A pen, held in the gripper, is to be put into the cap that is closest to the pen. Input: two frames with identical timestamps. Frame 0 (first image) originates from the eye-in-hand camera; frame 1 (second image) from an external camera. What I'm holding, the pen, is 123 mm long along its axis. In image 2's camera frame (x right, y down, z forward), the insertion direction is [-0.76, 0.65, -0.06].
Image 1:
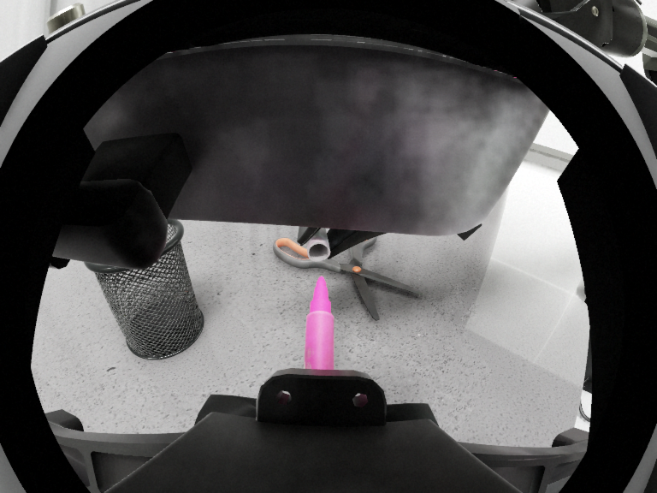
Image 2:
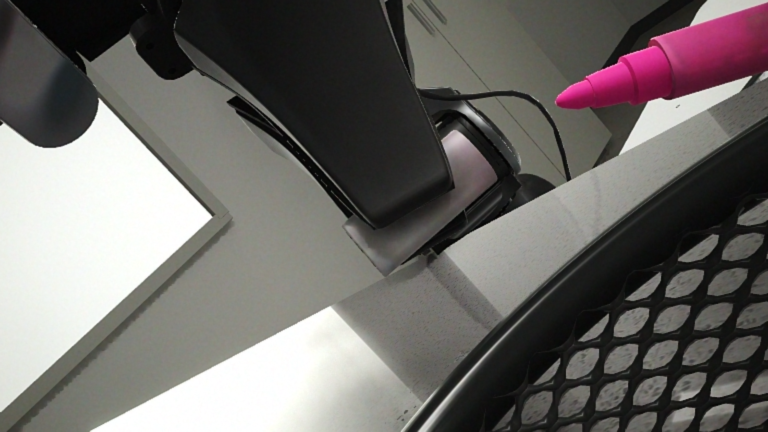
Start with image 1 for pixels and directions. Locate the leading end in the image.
(321, 276)

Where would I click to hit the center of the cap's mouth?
(318, 252)

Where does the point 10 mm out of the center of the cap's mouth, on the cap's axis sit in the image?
(319, 260)

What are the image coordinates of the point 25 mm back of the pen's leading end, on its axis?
(320, 316)

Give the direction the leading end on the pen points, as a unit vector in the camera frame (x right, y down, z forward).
[0.01, -0.80, 0.59]

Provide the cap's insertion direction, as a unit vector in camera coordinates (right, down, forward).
[-0.11, -0.51, 0.85]

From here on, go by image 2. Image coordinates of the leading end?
(556, 103)

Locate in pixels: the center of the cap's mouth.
(474, 156)

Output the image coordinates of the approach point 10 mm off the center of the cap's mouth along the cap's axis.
(507, 127)

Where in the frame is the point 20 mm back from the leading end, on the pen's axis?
(639, 77)

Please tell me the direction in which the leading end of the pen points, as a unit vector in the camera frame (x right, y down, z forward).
[-0.96, 0.29, -0.01]

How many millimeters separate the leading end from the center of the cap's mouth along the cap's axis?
22.3 mm

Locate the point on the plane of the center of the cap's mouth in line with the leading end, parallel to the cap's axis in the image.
(483, 165)

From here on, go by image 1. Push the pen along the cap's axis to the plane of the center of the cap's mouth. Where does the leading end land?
(318, 256)

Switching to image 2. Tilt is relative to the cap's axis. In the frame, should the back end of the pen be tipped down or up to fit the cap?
up

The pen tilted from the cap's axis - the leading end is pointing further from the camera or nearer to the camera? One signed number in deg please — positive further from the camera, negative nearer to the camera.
+2

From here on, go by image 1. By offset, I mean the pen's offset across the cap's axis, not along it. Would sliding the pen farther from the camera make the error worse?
Yes

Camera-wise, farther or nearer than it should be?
Farther
